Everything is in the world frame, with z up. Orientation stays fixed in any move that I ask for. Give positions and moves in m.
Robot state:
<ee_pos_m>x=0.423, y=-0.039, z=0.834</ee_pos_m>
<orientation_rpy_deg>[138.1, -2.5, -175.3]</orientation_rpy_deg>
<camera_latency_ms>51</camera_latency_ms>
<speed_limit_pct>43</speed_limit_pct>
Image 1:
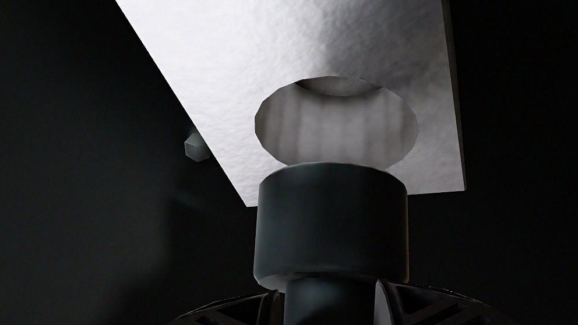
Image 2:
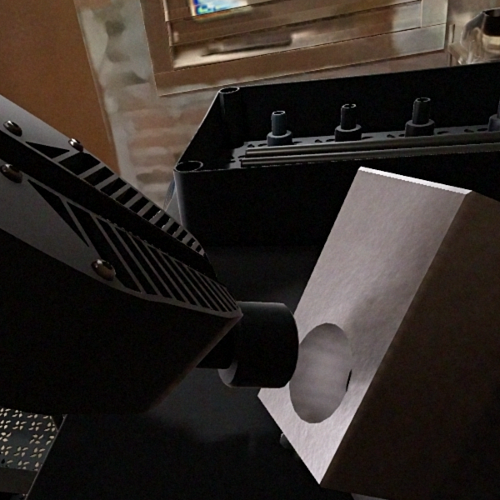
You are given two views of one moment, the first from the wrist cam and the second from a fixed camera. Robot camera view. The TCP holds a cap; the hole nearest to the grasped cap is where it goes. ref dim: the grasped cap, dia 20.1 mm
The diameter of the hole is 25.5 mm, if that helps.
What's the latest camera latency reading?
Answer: 51 ms
